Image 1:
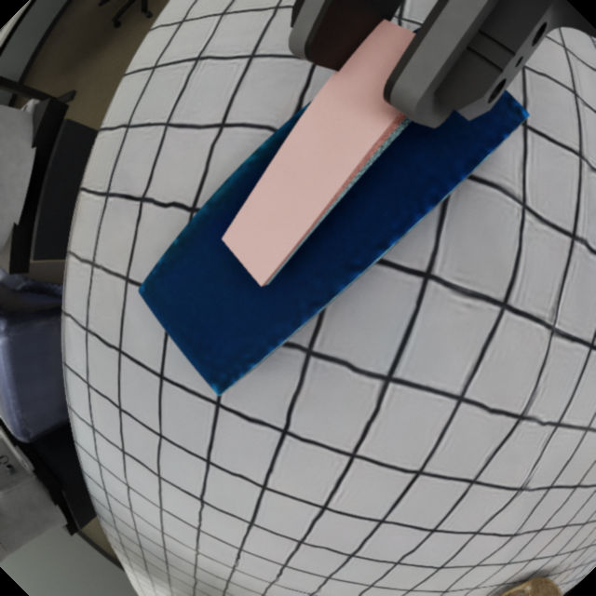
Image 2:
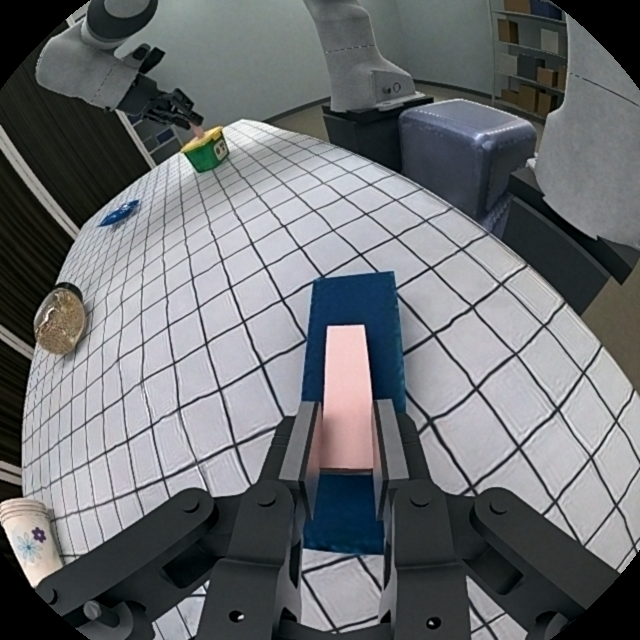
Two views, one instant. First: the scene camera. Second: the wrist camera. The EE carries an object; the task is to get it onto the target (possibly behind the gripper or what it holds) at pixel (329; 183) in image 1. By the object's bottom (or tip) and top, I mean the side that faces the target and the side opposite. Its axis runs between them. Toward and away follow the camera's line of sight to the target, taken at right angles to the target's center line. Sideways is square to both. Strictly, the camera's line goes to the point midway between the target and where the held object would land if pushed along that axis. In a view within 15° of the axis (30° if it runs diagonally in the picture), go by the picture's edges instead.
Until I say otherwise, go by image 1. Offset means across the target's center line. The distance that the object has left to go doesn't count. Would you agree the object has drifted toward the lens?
No
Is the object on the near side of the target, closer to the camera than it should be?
No
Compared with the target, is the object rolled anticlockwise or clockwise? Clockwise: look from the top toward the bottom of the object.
anticlockwise
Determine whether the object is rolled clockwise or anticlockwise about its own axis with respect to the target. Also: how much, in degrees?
3° anticlockwise
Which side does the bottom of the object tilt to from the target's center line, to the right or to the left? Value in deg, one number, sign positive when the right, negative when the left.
15
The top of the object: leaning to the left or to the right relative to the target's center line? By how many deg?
15° left
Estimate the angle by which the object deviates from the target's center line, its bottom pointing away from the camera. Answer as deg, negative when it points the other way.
1
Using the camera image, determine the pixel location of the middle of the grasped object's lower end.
(331, 154)
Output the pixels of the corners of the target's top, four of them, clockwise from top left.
(135, 290), (423, 23), (533, 114), (217, 399)
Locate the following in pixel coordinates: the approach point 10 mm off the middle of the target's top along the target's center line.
(325, 173)
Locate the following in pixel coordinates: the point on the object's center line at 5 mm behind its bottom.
(324, 148)
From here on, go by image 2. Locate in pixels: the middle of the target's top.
(351, 395)
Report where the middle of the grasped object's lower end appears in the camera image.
(346, 392)
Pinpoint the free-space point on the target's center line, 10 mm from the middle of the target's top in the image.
(348, 389)
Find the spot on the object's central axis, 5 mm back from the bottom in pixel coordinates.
(346, 386)
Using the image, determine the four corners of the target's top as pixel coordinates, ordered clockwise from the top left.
(312, 277), (394, 269), (403, 556), (285, 547)
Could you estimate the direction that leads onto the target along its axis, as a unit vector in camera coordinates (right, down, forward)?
[0.24, 0.53, 0.82]
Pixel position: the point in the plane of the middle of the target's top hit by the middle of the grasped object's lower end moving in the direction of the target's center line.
(352, 402)
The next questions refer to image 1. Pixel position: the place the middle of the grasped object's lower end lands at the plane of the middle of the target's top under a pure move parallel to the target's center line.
(337, 174)
